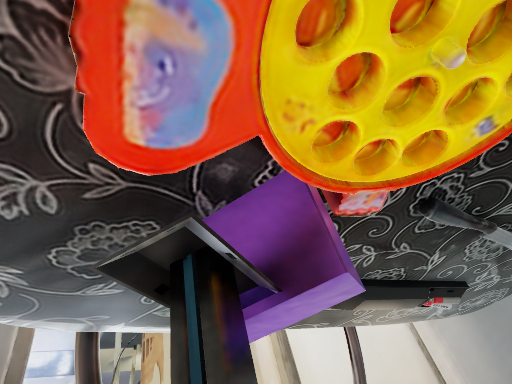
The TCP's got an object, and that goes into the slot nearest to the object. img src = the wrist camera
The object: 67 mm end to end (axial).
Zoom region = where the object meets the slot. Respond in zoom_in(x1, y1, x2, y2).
zoom_in(50, 124, 310, 384)
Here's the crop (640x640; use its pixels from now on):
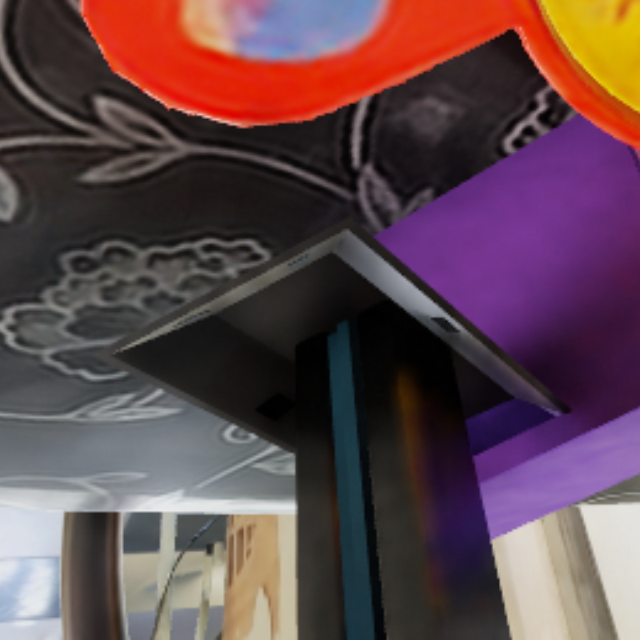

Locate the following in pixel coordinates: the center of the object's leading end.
(470, 434)

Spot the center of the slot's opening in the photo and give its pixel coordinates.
(468, 434)

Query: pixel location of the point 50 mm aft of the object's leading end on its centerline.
(299, 319)

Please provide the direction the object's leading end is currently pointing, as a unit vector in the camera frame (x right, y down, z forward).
[0.46, 0.56, 0.69]

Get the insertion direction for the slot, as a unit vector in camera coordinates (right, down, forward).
[0.51, 0.50, 0.70]

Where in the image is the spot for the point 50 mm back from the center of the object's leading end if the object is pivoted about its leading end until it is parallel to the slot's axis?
(280, 342)

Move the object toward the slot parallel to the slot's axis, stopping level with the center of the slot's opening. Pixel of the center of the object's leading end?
(474, 436)

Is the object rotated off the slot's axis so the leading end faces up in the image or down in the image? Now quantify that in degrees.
Down, 4°

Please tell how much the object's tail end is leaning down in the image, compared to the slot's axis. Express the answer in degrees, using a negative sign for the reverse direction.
-4

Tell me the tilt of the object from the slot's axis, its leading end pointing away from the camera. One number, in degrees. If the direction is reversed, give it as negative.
1

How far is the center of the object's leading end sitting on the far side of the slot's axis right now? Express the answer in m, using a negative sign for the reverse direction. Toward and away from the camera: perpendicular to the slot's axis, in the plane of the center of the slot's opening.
-0.002

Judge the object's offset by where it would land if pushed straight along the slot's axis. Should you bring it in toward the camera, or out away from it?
Out away from it
